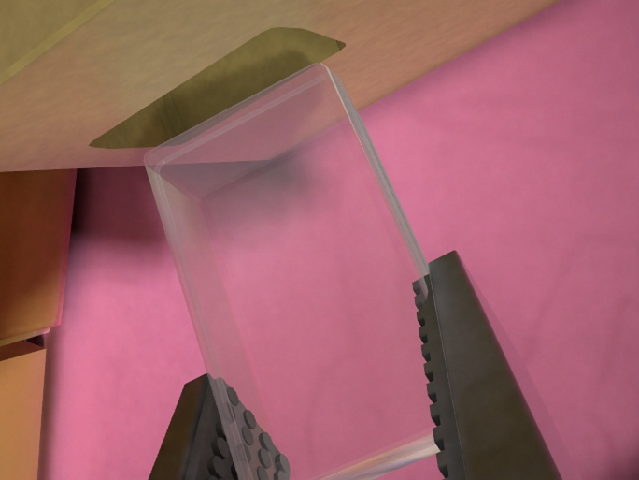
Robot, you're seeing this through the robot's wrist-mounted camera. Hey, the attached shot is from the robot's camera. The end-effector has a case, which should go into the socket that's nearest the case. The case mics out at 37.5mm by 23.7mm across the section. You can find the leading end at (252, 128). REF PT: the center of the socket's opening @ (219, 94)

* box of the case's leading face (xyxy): [135, 50, 360, 194]
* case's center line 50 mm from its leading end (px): (349, 386)
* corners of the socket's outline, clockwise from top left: (79, 149), (276, 22), (354, 42), (177, 147)
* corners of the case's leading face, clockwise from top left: (135, 150), (322, 50), (360, 109), (194, 194)
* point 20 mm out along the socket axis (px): (265, 203)
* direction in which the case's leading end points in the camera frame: [-0.32, -0.84, 0.44]
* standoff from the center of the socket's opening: 4.7 mm
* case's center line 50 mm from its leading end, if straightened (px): (362, 388)
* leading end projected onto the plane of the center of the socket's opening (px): (242, 105)
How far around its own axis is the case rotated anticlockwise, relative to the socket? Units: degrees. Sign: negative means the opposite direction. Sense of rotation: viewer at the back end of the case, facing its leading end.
-16
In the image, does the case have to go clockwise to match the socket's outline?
No.
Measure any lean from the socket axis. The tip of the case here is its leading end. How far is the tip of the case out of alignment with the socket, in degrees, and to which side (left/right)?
2 degrees, right
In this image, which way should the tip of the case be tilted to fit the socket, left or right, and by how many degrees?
Left, 2 degrees
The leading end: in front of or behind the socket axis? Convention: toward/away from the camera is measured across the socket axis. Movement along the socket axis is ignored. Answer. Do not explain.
behind
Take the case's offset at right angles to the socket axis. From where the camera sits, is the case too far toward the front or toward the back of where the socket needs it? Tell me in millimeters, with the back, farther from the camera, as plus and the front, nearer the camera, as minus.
+12.0 mm
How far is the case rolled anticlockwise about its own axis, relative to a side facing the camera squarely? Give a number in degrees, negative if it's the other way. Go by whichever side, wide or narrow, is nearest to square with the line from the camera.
13
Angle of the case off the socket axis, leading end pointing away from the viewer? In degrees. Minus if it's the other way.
19
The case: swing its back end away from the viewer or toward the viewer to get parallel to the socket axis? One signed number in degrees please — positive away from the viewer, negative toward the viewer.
19
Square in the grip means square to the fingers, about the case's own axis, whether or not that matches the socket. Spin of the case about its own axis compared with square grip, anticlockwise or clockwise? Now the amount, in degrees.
clockwise, 5°
